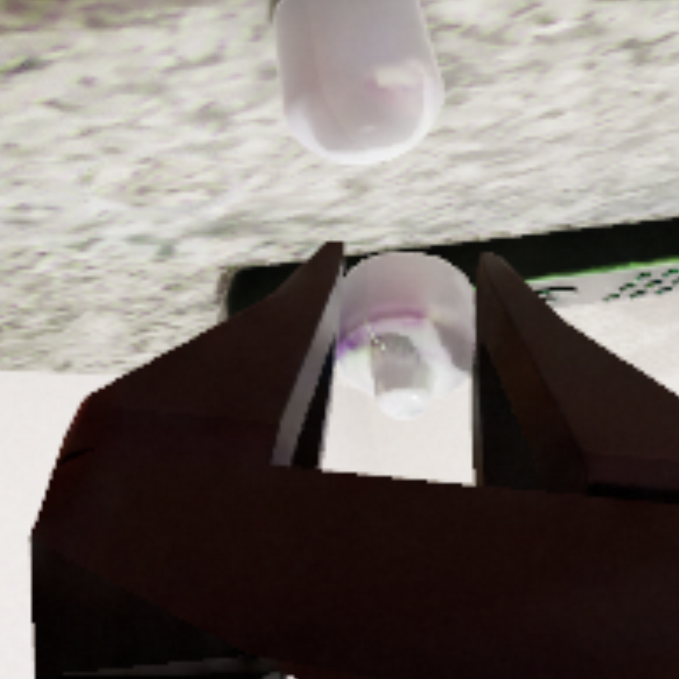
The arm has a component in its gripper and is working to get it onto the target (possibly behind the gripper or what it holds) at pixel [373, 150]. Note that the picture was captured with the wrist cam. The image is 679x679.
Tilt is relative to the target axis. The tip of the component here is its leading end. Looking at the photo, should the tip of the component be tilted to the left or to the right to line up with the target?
To the left.
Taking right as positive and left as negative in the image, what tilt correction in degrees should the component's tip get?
-10°
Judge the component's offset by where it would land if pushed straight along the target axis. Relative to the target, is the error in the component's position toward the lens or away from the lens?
Toward the lens
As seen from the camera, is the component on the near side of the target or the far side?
near
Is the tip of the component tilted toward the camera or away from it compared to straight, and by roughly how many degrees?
Away from the camera, 29°
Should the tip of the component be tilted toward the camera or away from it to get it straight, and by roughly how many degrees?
Toward the camera, 29°
